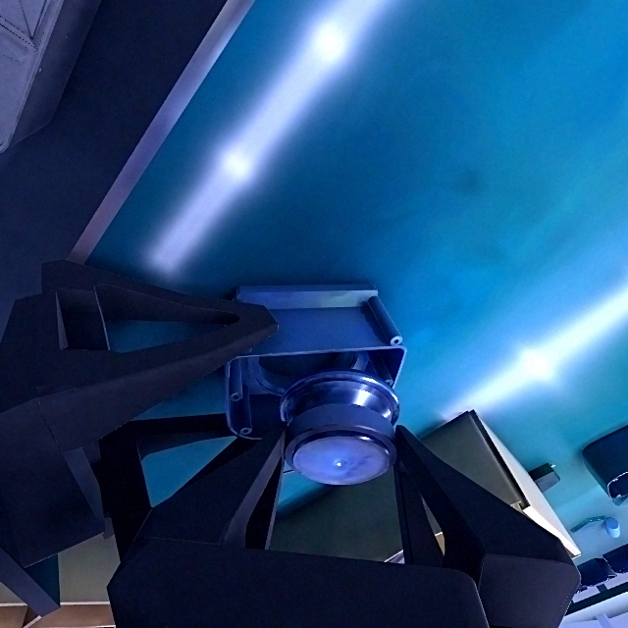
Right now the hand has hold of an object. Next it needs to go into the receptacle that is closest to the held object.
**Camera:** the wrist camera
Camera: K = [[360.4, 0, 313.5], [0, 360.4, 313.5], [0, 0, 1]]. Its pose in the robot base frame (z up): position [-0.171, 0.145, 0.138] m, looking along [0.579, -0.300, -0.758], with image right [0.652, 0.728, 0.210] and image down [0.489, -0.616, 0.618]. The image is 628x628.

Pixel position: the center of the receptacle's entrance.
(314, 397)

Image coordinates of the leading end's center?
(338, 407)

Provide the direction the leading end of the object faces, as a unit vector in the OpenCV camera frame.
[0.02, -0.64, 0.77]

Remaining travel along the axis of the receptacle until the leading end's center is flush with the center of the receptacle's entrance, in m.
0.0076 m

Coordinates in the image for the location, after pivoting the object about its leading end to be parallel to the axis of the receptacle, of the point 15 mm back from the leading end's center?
(348, 436)

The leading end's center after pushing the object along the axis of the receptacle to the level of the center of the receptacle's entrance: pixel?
(334, 393)

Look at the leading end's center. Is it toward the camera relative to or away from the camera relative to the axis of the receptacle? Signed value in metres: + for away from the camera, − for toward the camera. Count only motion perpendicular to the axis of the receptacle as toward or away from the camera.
0.0019

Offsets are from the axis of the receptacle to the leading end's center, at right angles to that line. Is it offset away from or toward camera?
Away

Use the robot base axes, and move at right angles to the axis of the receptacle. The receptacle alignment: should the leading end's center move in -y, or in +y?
-y

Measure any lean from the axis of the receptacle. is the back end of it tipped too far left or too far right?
left

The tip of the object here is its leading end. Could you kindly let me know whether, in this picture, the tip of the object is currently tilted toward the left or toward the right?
The tip is tilted toward the right.

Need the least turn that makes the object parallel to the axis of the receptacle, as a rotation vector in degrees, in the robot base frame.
[-10, 9, 0]

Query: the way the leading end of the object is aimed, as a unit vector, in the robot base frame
[0.15, 0.18, -0.97]

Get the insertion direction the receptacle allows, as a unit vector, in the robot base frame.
[0.00, 0.00, -1.00]

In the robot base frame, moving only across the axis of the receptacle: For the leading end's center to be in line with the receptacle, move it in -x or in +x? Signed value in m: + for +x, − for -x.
-0.0064
